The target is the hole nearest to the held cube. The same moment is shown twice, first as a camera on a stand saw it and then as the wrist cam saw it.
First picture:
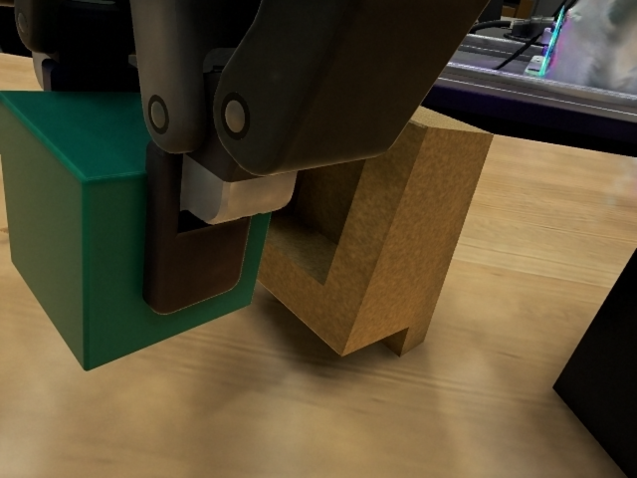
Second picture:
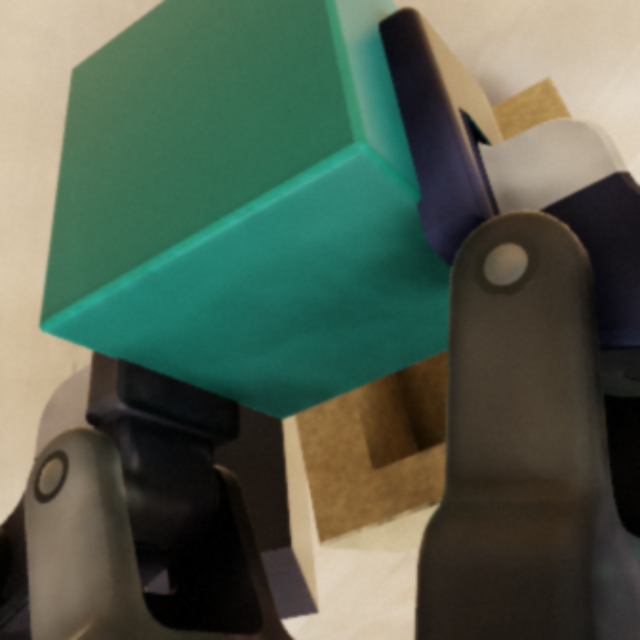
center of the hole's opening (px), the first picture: (295, 187)
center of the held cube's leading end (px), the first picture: (216, 198)
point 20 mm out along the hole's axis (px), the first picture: (244, 189)
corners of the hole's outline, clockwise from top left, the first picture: (268, 92), (371, 142), (323, 287), (240, 219)
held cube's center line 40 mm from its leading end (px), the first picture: (61, 226)
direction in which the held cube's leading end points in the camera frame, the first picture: [0.68, -0.21, 0.71]
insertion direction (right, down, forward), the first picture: [0.70, -0.11, 0.70]
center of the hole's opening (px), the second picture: (446, 311)
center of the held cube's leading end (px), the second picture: (375, 248)
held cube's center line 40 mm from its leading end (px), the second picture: (208, 116)
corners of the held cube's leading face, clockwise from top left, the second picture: (261, 202), (461, 89), (541, 314), (282, 421)
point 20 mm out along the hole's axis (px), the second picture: (404, 277)
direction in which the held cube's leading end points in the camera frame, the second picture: [0.53, 0.43, 0.73]
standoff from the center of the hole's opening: 29 mm
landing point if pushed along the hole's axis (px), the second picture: (441, 303)
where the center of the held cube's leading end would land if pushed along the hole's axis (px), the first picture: (294, 193)
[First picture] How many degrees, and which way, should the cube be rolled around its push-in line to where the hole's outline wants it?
3° counterclockwise.
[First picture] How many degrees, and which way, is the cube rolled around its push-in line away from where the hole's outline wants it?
3° clockwise.
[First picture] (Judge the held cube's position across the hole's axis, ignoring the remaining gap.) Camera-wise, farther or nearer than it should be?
Farther
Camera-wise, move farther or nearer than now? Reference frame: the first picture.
Nearer
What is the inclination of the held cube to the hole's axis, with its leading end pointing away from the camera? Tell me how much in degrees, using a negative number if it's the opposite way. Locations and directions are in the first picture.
1
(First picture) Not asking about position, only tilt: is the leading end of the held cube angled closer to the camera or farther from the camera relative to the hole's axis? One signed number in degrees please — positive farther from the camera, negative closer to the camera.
1
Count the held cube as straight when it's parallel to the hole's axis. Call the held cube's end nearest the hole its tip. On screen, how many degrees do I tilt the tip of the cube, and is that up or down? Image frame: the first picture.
6°, down
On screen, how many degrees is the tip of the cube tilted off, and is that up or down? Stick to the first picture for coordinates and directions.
6°, up
